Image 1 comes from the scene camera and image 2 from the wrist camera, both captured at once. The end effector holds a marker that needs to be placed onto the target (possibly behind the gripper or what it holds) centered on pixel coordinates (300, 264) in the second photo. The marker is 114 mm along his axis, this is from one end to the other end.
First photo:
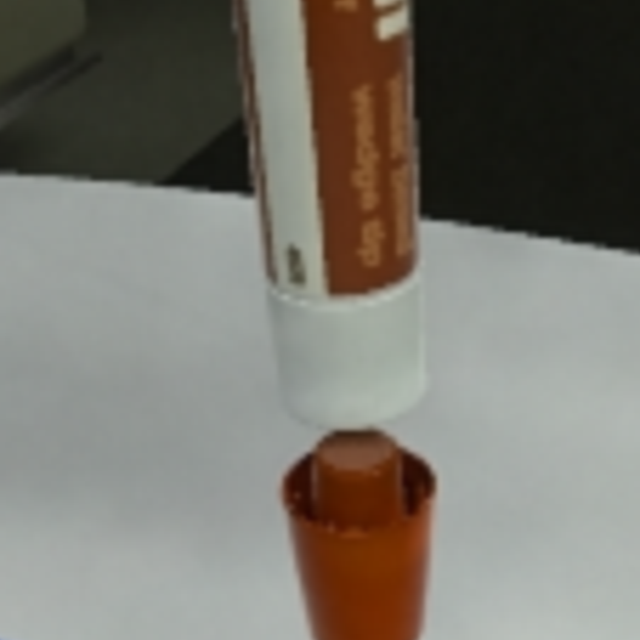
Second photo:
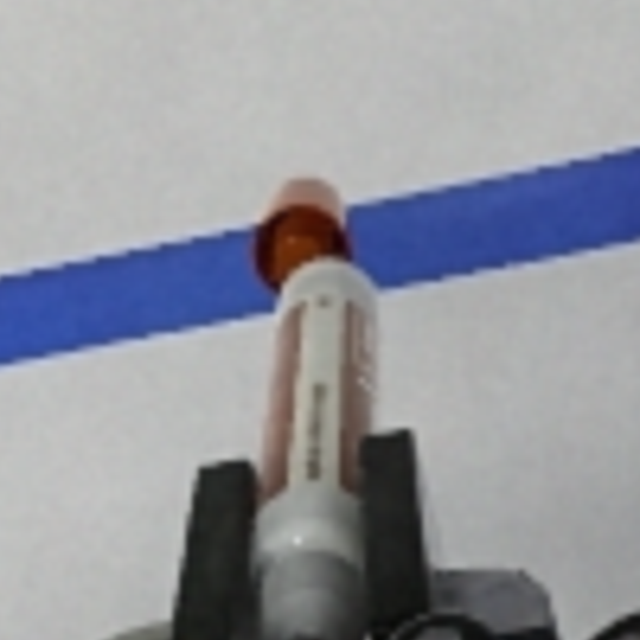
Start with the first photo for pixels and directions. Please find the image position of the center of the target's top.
(356, 448)
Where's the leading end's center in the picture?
(351, 389)
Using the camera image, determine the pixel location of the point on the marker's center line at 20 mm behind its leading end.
(339, 238)
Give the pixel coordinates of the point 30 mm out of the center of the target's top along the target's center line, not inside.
(343, 210)
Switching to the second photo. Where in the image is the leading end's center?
(329, 306)
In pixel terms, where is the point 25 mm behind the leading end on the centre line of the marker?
(326, 364)
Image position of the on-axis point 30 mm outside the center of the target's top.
(289, 330)
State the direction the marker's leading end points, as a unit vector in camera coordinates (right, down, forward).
[0.05, -0.13, 0.99]
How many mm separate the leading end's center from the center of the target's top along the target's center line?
2.4 mm
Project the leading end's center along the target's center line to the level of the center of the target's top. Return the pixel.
(329, 301)
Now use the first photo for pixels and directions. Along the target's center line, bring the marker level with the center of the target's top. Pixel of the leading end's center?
(352, 406)
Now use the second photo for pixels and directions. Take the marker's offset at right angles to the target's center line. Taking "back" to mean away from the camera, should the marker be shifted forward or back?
forward
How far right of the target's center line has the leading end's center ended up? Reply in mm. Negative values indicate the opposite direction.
6.0
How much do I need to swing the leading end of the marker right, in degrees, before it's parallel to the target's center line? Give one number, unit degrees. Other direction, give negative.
1
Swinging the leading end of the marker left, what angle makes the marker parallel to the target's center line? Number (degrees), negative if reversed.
-1
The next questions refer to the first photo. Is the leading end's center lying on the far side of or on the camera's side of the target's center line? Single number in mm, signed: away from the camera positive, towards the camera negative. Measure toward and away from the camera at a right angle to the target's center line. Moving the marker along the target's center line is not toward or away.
8.5
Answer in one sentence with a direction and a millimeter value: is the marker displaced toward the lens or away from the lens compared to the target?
It is displaced 8.5 mm away from the lens.
